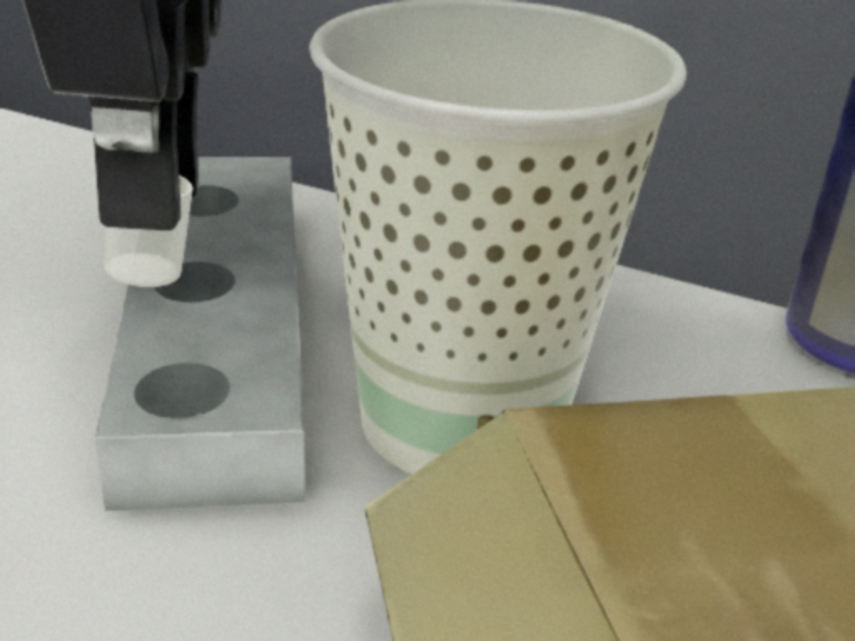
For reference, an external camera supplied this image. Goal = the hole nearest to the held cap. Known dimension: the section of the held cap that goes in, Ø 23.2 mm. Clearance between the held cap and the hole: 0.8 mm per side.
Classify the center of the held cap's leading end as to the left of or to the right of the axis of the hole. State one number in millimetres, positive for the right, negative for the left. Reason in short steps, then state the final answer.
Lower end at [142, 271], hole at [194, 281]
Gap along the axis ≈ 4.4 mm
Pushed straight in, it lands at [143, 283]
Its miss has a component of 50.6 px to the left
Scale that way ≈ 3.34 px/mm
Offset = 50.6 / 3.34 = 15.1 mm
=> -15.1
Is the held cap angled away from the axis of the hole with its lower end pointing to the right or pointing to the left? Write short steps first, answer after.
Lower end at [142, 271]
10 mm back along its center line: [145, 241]
If it were straight, that would be at [139, 242]
The difference has a component of 5.9 px to the right
At about 3.46 px/mm, that's 5.9 / 3.46 = 1.7 mm
Its back end leans asin(1.7 / 10) = 10° that way, so its lower end points to the left
=> left
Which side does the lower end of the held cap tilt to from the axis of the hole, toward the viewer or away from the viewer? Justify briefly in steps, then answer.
Lower end at [142, 271]
10 mm back along its center line: [145, 241]
If it were straight, that would be at [139, 242]
The difference has a component of 1.0 px away from the viewer
At about 1.58 px/mm, that's 1.0 / 1.58 = 0.6 mm
Its back end leans asin(0.6 / 10) = 3° that way, so its lower end points toward the viewer
=> toward
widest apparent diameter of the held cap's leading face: 77 px
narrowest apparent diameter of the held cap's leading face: 32 px
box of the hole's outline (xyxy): [153, 261, 235, 302]
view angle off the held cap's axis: 64 degrees
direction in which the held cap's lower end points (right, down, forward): [-0.20, 0.88, 0.44]
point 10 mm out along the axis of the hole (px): [192, 253]
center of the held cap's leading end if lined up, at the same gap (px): [193, 269]
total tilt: 10 degrees
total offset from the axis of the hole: 15.2 mm
